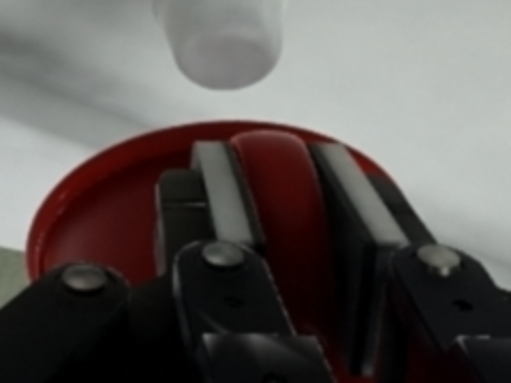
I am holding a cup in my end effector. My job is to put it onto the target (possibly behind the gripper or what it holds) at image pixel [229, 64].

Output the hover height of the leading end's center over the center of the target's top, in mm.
42.6 mm
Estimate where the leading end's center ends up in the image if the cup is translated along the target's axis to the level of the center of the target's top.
[200, 112]
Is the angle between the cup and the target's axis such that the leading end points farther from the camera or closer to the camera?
Farther
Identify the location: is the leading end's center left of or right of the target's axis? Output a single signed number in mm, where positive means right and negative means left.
-9.3
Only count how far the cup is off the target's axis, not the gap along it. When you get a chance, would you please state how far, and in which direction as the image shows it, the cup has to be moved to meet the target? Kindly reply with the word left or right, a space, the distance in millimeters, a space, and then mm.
right 9.3 mm
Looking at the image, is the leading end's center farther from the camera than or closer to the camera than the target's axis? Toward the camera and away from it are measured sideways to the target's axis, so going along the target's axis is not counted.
Farther
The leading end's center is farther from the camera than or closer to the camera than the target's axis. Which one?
Farther
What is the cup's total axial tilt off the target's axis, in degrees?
6.8°
